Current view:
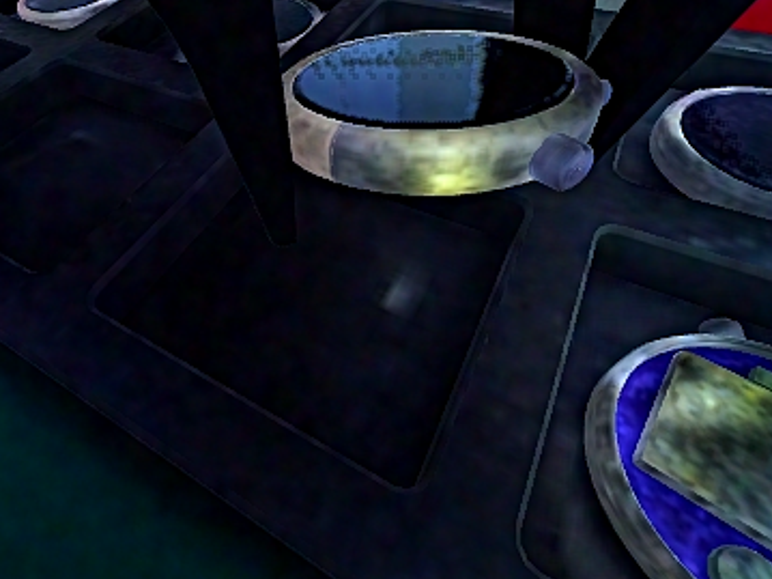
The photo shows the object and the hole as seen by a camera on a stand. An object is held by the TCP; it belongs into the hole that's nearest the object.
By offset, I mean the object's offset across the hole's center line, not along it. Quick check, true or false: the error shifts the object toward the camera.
False

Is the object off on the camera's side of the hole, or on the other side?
the other side

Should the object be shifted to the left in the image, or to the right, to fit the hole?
It should be shifted to the left.

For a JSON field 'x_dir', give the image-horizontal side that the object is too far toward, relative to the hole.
right

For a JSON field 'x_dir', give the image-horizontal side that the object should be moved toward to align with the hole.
left

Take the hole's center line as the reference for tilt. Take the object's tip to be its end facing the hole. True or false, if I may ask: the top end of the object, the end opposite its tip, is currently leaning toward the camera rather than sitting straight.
False

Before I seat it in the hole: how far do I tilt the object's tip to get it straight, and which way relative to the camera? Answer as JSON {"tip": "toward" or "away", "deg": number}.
{"tip": "away", "deg": 12}

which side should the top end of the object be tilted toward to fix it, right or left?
right

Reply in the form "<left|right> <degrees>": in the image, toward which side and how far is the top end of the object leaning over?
left 3

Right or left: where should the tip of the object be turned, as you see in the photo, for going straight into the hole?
left
